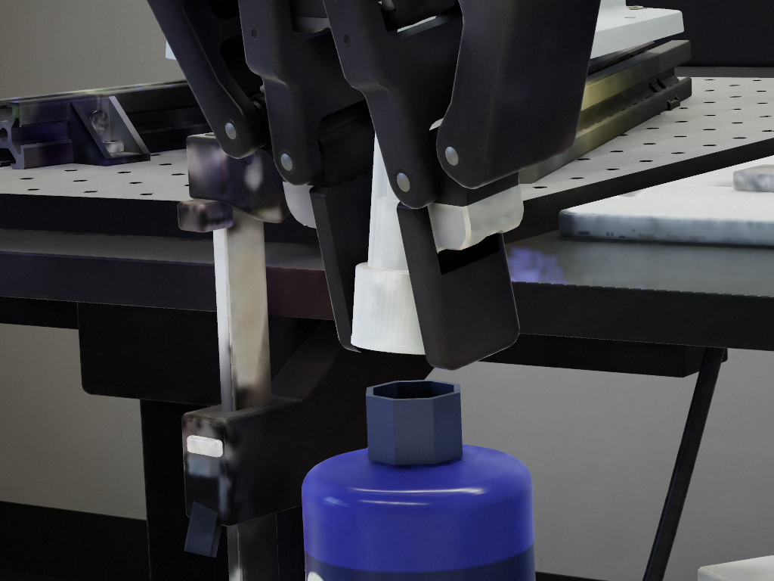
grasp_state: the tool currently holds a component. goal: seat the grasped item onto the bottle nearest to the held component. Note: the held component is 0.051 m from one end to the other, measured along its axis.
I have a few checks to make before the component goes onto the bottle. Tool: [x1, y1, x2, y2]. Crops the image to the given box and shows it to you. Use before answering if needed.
[310, 290, 500, 480]
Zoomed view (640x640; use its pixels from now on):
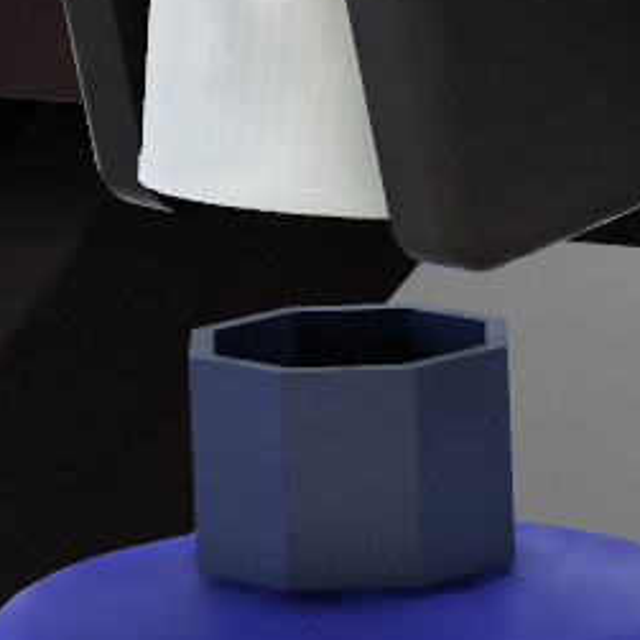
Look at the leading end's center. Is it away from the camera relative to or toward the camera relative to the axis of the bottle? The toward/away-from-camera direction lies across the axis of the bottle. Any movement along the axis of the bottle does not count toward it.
toward
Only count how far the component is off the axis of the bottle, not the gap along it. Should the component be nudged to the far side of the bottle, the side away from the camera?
Yes
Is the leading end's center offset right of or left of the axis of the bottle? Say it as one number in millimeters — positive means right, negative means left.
+0.7
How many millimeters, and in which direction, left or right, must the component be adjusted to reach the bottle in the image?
0.7 mm, left
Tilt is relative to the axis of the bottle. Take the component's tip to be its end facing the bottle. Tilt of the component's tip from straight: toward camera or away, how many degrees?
Toward, 4°
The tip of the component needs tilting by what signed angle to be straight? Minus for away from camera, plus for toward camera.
-4°
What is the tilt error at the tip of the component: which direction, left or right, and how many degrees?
Left, 5°
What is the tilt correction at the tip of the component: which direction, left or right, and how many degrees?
Right, 5°
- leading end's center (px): [355, 191]
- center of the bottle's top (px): [349, 337]
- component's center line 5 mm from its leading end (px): [359, 114]
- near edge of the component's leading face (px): [357, 218]
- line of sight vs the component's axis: 83 degrees
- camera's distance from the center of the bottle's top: 60.6 cm
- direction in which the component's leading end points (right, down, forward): [-0.05, 0.99, 0.10]
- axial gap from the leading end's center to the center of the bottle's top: 10.8 mm
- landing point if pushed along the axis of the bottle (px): [360, 356]
